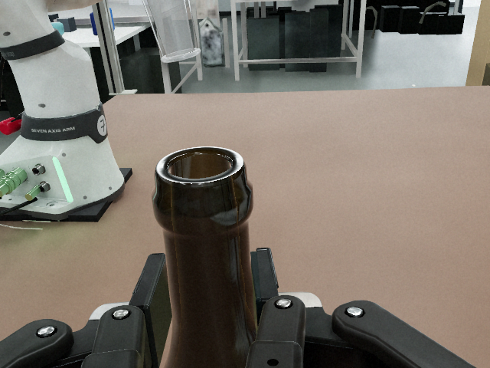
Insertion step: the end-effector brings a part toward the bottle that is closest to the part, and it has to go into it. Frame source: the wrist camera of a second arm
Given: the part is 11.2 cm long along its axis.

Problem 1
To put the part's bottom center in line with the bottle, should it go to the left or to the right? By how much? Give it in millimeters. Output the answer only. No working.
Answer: right, 2.2 mm
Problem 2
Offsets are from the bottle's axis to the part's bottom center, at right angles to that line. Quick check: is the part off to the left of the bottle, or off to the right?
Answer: It's off to the left.
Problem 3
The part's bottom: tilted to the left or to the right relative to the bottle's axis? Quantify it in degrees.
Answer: right, 9.0°
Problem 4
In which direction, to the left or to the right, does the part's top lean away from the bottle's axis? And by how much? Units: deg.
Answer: left, 9.0°
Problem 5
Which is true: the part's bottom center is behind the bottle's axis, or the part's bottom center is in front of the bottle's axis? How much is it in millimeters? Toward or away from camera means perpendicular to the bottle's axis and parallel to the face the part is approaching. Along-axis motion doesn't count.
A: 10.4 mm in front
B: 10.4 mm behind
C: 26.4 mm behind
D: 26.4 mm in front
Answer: B
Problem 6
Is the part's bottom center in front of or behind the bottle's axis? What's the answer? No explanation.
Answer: behind
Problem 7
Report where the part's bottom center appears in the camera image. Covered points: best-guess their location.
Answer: (181, 58)
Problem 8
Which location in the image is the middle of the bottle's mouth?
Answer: (200, 163)
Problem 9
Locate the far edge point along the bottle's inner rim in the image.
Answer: (198, 151)
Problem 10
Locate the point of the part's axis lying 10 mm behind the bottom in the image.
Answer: (172, 23)
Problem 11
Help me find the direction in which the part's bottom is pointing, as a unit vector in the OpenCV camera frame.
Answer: [0.21, 0.89, 0.42]
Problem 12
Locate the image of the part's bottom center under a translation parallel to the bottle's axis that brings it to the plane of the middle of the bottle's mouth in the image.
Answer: (192, 151)
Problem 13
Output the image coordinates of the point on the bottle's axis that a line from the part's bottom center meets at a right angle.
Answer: (189, 64)
